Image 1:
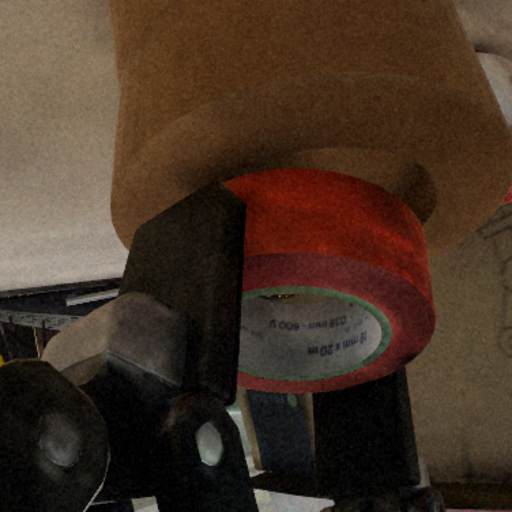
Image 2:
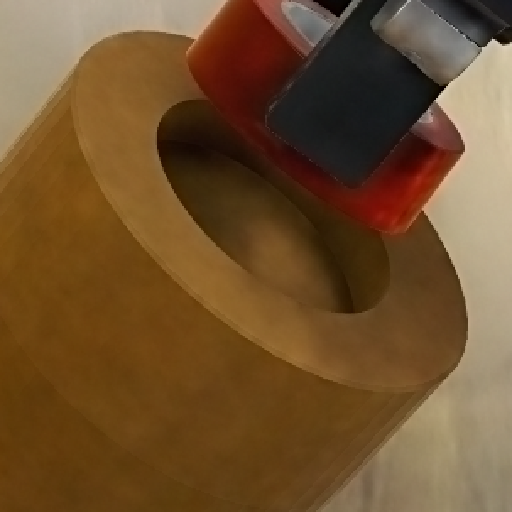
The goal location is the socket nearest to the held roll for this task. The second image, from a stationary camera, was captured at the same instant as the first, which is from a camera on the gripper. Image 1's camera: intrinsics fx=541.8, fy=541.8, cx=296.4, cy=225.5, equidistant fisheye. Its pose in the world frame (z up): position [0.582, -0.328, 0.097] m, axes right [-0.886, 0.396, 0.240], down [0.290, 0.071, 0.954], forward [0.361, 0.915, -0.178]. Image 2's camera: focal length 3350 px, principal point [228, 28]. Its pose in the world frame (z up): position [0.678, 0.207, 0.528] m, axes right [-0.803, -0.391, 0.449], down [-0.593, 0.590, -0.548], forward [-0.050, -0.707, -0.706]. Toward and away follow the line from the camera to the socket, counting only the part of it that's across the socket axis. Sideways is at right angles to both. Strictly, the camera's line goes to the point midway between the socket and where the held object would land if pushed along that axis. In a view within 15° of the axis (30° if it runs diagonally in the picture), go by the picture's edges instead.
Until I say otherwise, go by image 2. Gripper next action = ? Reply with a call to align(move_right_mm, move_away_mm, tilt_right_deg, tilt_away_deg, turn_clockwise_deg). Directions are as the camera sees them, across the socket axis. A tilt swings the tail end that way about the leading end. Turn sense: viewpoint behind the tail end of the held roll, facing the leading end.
align(4.8, -4.4, 1, -15, 0)
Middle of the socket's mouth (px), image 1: [319, 219]
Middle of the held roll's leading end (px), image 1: [298, 259]
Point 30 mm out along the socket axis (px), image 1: [340, 351]
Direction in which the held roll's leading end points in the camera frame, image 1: [-0.01, -0.75, 0.66]
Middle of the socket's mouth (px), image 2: [275, 203]
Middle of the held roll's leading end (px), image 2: [294, 141]
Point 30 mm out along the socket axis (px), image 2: [370, 92]
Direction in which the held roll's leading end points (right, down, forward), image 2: [-0.62, 0.76, 0.20]
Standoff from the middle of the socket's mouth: 10.2 mm
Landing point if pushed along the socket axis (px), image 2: [263, 178]
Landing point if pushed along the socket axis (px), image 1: [292, 216]
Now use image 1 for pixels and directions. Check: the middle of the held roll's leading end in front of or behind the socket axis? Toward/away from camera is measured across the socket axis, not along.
In front
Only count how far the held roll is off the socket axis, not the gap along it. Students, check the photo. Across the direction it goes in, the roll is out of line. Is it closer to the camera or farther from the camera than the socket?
Closer
